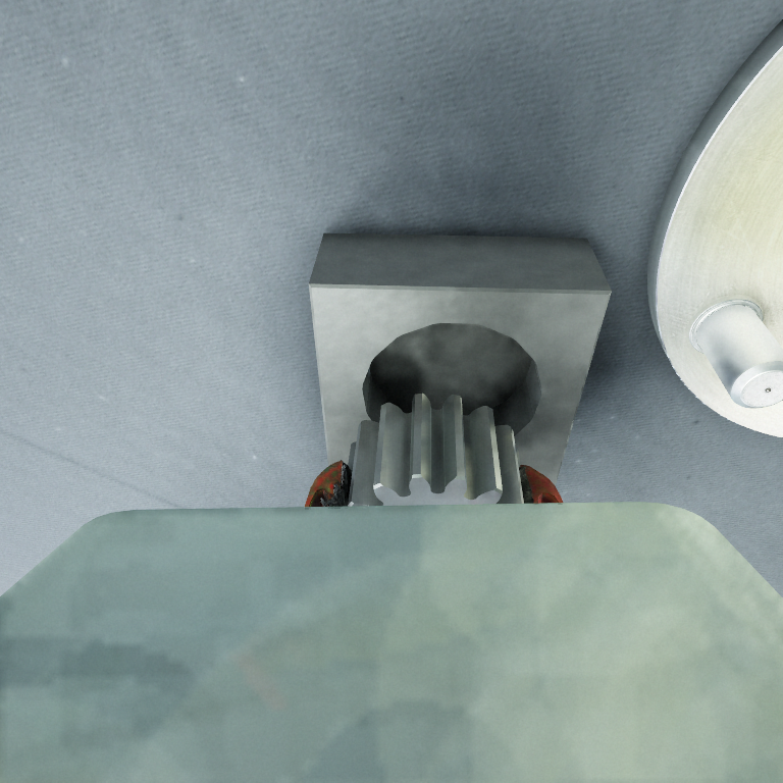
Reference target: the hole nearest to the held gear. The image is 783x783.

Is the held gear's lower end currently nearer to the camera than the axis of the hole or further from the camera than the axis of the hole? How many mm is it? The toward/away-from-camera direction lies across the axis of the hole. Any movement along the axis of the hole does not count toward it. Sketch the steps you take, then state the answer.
Leading end at (433, 453), hole at (451, 396)
Gap along the axis ≈ 8.3 mm
Pushed straight in, it lands at (433, 430)
Its miss has a component of 33.2 px further from the camera
Scale that way ≈ 2.81 px/mm
Offset = 33.2 / 2.81 = 11.8 mm
Answer: further, 11.8 mm
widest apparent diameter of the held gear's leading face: 166 px
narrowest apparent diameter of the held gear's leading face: 114 px
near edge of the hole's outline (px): (449, 322)
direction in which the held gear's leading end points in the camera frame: [0.05, -0.66, 0.75]
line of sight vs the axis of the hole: 42°
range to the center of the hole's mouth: 14.6 cm
